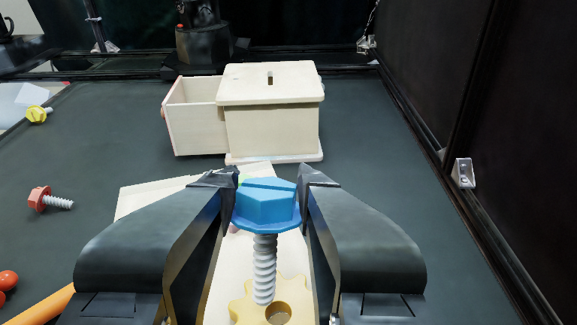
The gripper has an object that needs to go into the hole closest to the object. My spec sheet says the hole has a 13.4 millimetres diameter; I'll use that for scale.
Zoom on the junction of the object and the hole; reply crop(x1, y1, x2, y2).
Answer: crop(220, 175, 370, 325)
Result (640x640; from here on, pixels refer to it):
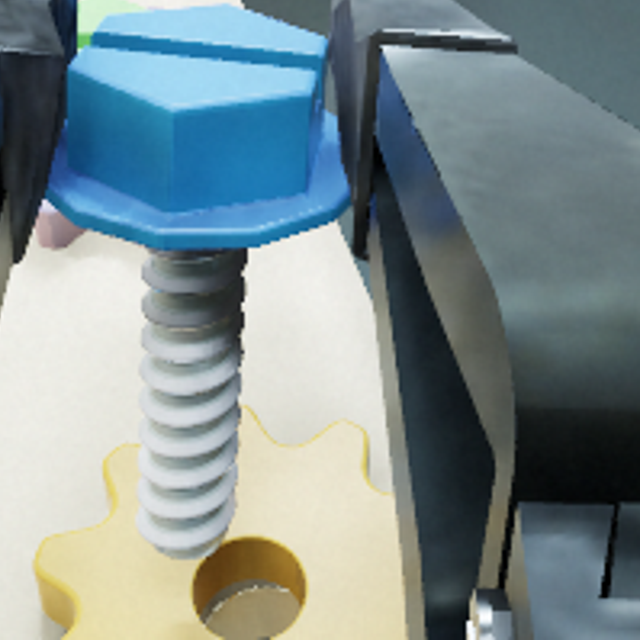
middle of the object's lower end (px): [185, 526]
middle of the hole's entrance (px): [249, 588]
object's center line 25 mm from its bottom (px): [191, 339]
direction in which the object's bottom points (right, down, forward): [-0.05, 0.94, 0.33]
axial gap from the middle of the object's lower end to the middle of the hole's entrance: 12.7 mm
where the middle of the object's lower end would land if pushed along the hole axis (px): [192, 589]
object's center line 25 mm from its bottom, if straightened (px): [169, 384]

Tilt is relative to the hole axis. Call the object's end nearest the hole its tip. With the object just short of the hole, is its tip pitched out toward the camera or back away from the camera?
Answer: Out toward the camera

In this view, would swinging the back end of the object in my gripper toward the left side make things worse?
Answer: No

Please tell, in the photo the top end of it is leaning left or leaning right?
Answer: right
